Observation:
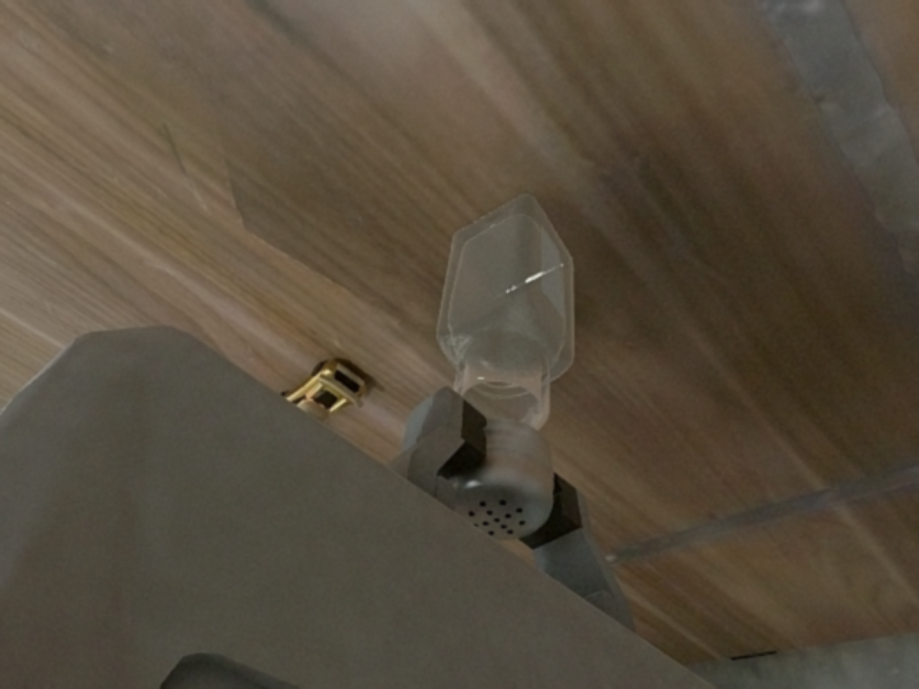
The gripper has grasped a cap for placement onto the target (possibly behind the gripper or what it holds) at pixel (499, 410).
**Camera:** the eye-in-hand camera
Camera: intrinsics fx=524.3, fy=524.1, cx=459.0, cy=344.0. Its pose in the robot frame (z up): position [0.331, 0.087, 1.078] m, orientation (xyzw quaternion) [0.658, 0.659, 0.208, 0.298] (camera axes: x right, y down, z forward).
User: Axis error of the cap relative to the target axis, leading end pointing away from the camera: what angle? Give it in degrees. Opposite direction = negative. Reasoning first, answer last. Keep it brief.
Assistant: If it were straight, the cap would be seen about 54° from end-on
It's seen about 49° from end-on
Its rear end leans 54 - 49 = 5° nearer to the camera, so its leading end points further from the camera
Answer: +5
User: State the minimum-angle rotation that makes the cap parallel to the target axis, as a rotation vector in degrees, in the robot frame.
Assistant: [3, 5, 0]
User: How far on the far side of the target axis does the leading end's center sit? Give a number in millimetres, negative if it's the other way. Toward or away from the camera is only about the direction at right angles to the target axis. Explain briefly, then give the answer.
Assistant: Leading end at [497, 456], target at [499, 410]
Gap along the axis ≈ 9.1 mm
Pushed straight on, it lands at [499, 432]
Its miss has a component of 22.8 px further from the camera
Scale that way ≈ 2.07 px/mm
Offset = 22.8 / 2.07 = 11.0 mm
Answer: +11.0
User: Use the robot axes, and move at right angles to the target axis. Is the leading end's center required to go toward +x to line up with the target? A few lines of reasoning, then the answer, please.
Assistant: Move to the right ≈ -0.5 mm, along [0.05, 1.00, 0.00]
Move further from the camera ≈ -11.0 mm, along [1.00, -0.05, 0.00]
x: -0.5 × 0.05 + -11.0 × 1.0 = -11.0 mm
Answer: No
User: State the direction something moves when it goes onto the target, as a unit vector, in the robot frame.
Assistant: [0.00, 0.00, -1.00]
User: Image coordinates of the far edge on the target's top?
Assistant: [497, 440]
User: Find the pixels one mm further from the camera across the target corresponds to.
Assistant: 2.2
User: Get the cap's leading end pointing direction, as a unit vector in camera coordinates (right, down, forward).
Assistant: [0.07, -0.60, 0.80]
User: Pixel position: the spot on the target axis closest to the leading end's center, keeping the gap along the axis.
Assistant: [497, 433]
